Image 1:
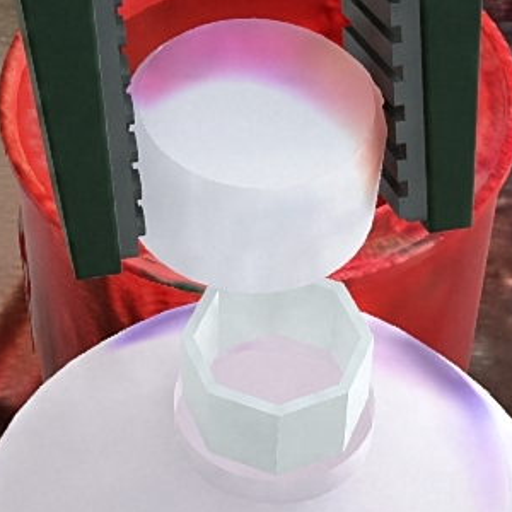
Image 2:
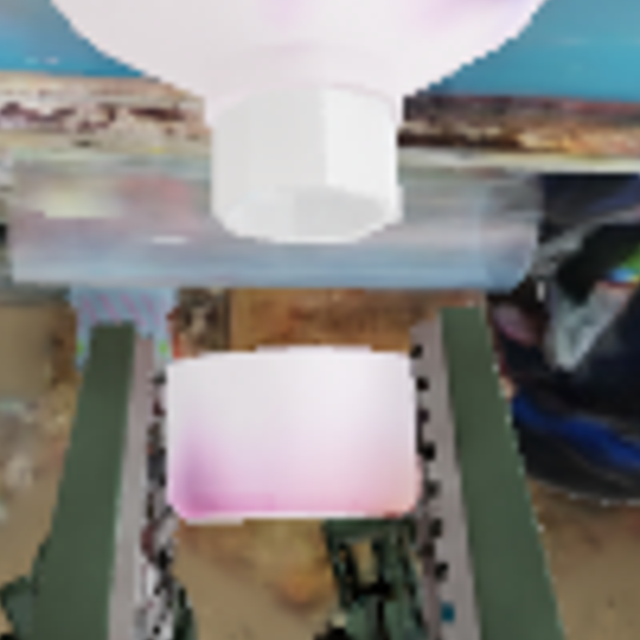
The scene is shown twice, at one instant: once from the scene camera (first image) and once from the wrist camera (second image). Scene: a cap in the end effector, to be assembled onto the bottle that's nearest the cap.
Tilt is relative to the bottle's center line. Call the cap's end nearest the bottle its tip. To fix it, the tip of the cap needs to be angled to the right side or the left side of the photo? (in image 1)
It needs to be angled to the right side.
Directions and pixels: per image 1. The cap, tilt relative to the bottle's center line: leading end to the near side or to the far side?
far side
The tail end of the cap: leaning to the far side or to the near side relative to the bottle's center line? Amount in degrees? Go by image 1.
4° to the near side
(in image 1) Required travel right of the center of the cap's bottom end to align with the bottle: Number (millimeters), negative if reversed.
3
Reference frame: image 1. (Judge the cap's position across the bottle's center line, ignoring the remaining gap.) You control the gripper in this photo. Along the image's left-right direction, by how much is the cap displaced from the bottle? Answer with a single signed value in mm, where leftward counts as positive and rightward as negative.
+3 mm
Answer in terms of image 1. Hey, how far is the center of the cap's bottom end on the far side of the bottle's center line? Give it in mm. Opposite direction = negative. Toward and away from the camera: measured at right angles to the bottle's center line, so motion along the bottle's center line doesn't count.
5
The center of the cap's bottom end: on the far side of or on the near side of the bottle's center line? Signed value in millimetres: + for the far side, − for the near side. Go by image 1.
5
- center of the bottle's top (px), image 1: (277, 336)
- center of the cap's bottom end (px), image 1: (249, 195)
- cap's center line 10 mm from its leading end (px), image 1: (253, 137)
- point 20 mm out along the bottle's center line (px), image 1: (281, 224)
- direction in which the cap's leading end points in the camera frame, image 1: [-0.07, 0.61, 0.79]
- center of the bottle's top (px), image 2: (307, 215)
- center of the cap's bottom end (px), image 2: (289, 366)
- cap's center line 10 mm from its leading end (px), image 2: (292, 459)
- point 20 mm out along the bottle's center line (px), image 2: (311, 382)
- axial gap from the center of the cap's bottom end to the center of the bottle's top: 19 mm
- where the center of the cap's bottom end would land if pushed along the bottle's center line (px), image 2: (286, 202)
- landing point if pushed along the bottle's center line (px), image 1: (248, 304)
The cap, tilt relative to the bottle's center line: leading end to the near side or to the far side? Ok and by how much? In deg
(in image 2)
4° to the near side
